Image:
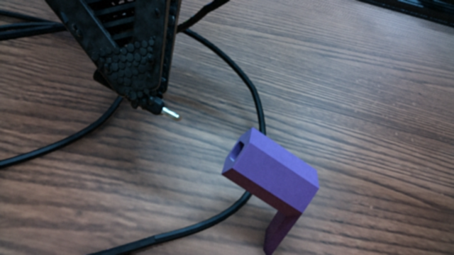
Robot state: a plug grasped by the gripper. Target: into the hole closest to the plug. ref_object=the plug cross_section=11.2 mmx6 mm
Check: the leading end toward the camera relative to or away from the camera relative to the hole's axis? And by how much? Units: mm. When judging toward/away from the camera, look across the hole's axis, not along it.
1.3 mm toward
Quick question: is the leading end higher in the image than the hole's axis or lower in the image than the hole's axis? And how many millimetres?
1.8 mm lower
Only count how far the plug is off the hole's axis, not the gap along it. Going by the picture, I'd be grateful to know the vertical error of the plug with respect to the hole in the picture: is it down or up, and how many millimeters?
Down, 1.8 mm
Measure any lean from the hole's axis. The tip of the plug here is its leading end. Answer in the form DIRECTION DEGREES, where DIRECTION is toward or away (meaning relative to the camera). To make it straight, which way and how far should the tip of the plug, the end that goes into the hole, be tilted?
away 7.1
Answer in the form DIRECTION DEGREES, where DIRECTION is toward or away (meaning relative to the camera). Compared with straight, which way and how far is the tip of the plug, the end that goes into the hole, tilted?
toward 7.1
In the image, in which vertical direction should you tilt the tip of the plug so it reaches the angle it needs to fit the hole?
Down
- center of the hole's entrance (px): x=236, y=150
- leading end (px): x=180, y=119
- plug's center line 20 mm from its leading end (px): x=134, y=93
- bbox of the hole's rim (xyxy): [229, 141, 244, 161]
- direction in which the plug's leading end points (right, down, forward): [0.87, 0.49, 0.04]
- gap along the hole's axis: 25.3 mm
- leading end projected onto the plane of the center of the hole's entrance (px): x=234, y=154
